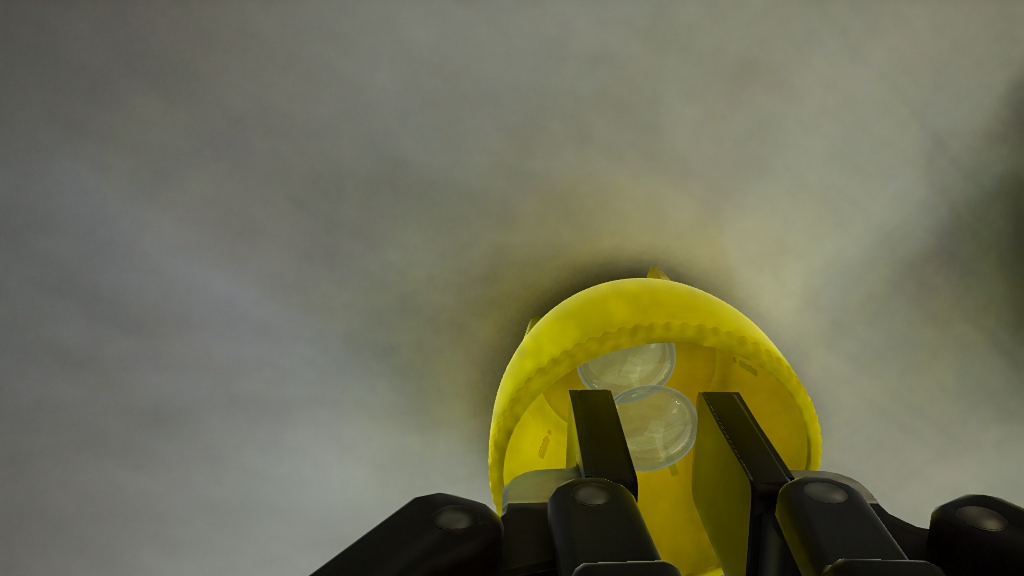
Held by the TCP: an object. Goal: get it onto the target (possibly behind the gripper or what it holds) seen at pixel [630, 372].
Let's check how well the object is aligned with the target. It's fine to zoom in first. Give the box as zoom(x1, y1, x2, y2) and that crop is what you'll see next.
zoom(600, 350, 770, 520)
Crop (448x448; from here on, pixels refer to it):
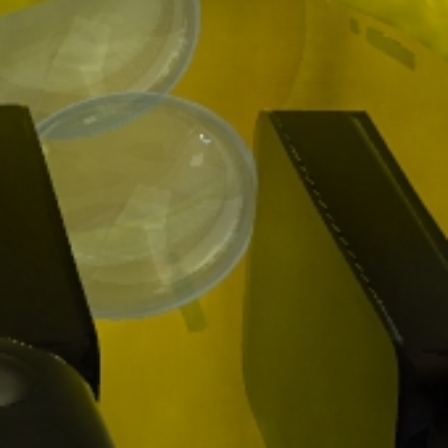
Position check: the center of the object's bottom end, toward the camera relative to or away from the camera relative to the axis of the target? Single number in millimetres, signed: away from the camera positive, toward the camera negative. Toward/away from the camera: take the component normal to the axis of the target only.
2.5
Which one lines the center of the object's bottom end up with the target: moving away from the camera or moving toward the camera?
Toward
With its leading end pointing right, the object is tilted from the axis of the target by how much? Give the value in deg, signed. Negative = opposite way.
4
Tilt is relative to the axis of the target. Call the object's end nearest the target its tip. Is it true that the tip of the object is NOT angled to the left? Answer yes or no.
yes
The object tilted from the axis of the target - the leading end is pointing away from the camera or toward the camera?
Toward
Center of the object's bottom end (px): (118, 180)
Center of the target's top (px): (79, 60)
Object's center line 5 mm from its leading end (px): (128, 233)
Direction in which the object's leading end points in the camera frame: [-0.02, -0.62, 0.79]
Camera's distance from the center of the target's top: 18.4 cm
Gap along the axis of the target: 11.7 mm
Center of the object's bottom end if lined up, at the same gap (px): (104, 154)
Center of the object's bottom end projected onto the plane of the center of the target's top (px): (92, 85)
